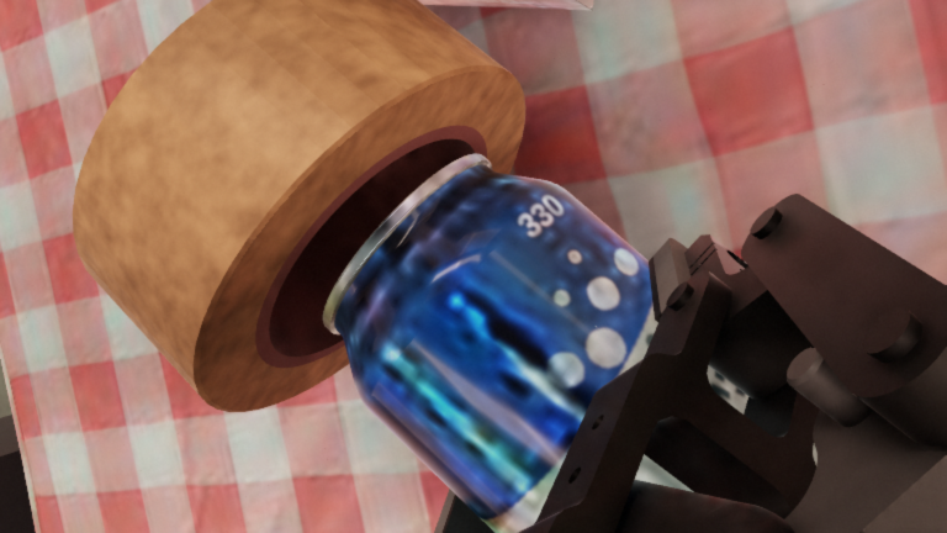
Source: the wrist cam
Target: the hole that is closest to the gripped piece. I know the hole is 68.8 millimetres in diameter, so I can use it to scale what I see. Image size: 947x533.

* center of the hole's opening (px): [381, 252]
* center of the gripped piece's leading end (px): [406, 242]
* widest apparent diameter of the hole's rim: 282 px
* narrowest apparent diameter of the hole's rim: 105 px
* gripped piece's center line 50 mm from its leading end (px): [566, 389]
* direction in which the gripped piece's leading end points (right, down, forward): [-0.73, -0.66, 0.15]
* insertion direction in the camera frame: [-0.72, -0.64, 0.27]
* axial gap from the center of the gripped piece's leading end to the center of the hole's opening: 6.6 mm
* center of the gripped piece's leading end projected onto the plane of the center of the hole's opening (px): [386, 224]
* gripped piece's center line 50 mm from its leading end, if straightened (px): [566, 387]
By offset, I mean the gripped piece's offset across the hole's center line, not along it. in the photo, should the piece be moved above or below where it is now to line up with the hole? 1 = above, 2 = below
2
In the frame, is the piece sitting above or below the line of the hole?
Above
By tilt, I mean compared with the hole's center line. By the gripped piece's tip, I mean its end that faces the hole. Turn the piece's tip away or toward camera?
away
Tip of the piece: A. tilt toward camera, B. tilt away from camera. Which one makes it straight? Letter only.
B
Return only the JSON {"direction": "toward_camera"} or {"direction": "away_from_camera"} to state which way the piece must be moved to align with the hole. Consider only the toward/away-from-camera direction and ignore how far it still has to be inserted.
{"direction": "away_from_camera"}
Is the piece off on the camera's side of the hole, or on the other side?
the camera's side
